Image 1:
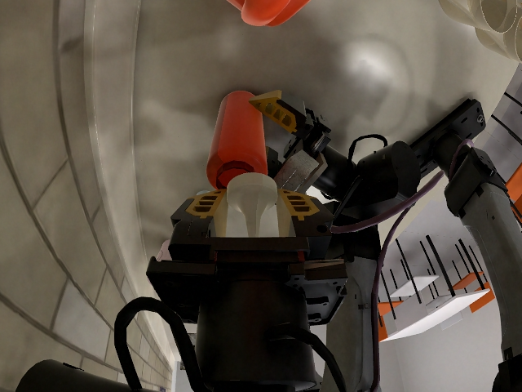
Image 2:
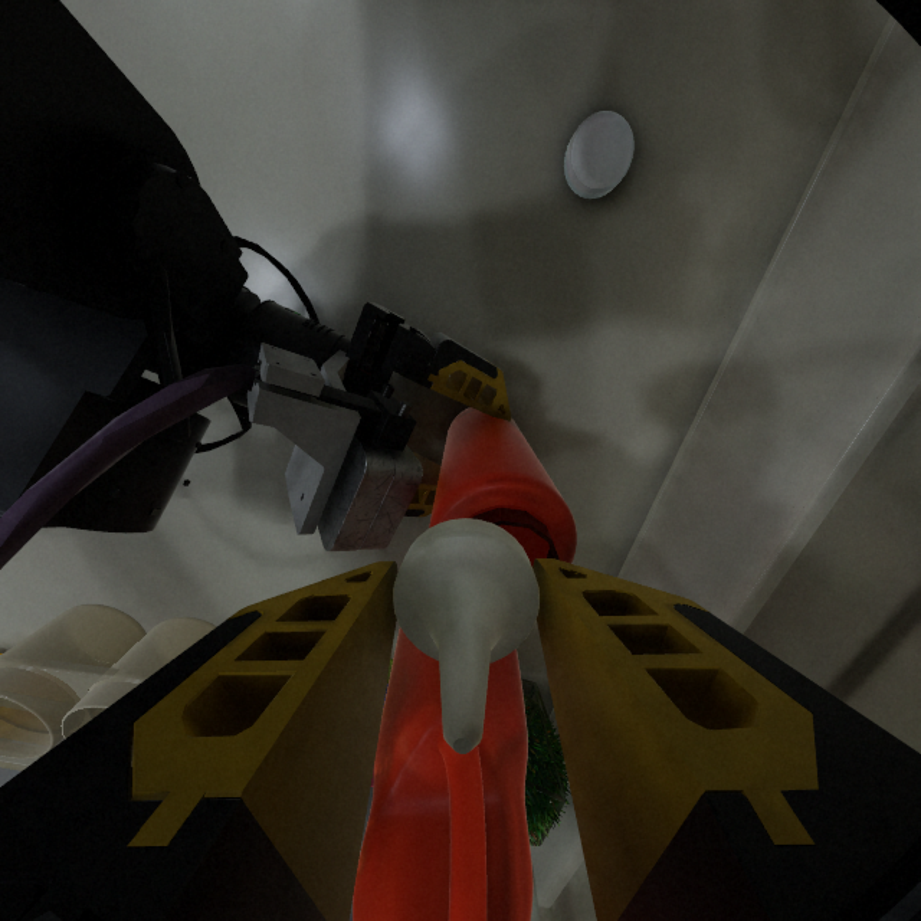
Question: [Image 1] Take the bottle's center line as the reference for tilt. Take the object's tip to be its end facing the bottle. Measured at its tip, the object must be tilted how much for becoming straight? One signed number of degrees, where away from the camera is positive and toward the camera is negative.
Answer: +10.8°
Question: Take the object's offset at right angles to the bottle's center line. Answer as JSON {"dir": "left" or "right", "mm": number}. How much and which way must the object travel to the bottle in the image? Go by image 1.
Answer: {"dir": "left", "mm": 13}
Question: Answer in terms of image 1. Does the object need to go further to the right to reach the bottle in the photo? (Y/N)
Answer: N
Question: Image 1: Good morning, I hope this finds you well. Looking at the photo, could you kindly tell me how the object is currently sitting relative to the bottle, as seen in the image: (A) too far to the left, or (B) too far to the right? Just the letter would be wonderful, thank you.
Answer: B
